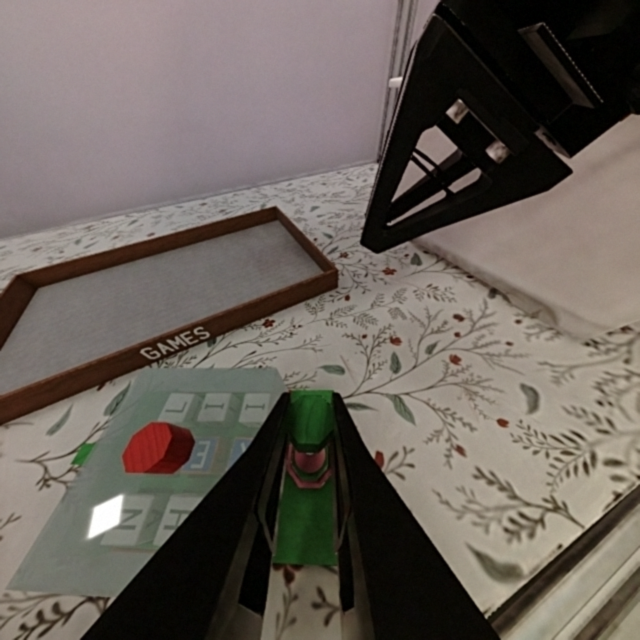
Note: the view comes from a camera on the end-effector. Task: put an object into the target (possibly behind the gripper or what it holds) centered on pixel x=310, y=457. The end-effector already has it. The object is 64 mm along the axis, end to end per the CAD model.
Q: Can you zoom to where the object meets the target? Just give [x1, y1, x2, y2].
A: [230, 400, 360, 530]
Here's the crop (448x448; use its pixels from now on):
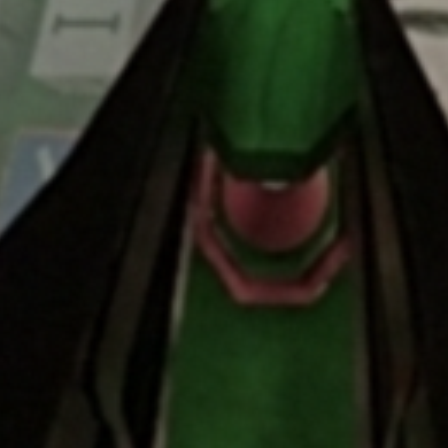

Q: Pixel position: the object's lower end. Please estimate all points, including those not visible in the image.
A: [275, 207]

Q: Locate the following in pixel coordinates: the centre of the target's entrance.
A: [277, 198]

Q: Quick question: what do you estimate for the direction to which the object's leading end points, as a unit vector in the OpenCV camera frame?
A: [-0.03, 0.76, 0.64]

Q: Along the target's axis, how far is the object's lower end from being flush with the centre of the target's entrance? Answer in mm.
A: Hard to tell from nearly end-on: roughly 2 to 19 mm. A side view would help.

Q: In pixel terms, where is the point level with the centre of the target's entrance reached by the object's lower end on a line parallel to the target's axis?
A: [279, 210]

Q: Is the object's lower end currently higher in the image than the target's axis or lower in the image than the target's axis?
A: Lower

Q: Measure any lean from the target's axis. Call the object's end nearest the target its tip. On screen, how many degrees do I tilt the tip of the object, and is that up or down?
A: 11°, up

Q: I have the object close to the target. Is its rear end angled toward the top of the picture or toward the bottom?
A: Top

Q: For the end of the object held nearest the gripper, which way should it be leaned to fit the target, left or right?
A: left
